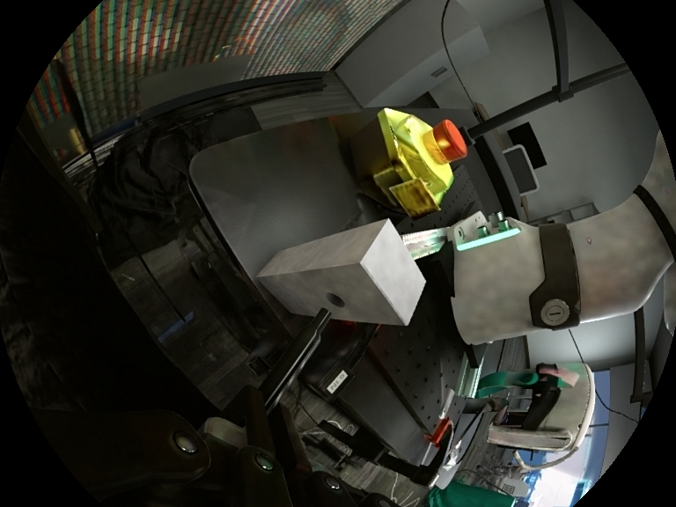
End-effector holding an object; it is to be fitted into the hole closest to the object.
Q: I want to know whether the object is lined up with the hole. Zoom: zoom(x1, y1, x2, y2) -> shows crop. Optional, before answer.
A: zoom(270, 250, 390, 370)
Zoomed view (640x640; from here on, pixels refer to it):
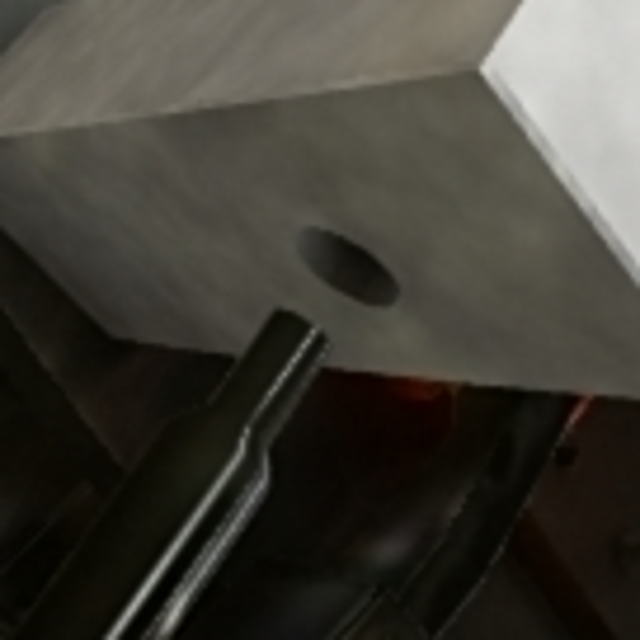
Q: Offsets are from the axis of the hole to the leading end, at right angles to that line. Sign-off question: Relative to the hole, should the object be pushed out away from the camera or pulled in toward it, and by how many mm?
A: Out away from the camera, 8.6 mm
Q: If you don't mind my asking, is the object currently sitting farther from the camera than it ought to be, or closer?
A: closer
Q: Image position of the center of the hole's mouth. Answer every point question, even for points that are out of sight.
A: [346, 268]
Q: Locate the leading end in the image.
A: [301, 330]
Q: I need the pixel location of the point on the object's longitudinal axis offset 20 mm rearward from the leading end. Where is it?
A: [168, 525]
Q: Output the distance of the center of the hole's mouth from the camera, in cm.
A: 11.9 cm
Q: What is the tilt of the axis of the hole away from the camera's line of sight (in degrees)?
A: 66
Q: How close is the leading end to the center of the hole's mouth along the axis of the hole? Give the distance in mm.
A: 10.9 mm
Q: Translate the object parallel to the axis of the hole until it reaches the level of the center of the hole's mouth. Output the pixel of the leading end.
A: [366, 234]
